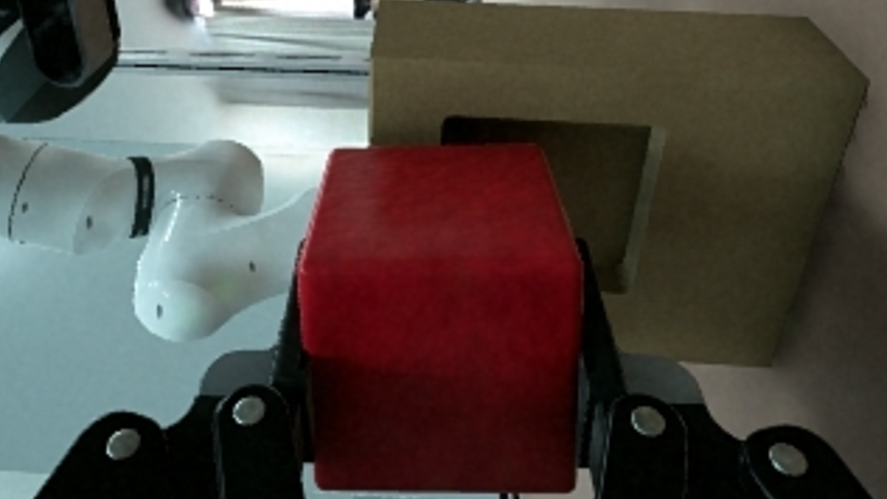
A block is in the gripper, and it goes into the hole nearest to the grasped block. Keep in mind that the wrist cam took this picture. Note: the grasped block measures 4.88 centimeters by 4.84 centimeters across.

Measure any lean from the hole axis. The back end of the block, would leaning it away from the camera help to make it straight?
Yes
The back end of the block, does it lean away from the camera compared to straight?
No
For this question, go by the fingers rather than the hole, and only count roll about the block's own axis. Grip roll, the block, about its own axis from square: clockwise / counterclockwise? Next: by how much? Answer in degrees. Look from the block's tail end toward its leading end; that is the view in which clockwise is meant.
counterclockwise, 1°
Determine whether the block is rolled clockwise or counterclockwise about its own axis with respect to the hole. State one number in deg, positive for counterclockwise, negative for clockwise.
4
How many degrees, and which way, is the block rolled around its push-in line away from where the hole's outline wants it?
4° counterclockwise.
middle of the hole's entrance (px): [541, 209]
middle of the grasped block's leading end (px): [437, 237]
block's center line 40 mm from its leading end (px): [440, 350]
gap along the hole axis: 9.8 mm
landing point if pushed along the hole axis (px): [437, 210]
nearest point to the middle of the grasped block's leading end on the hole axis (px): [546, 237]
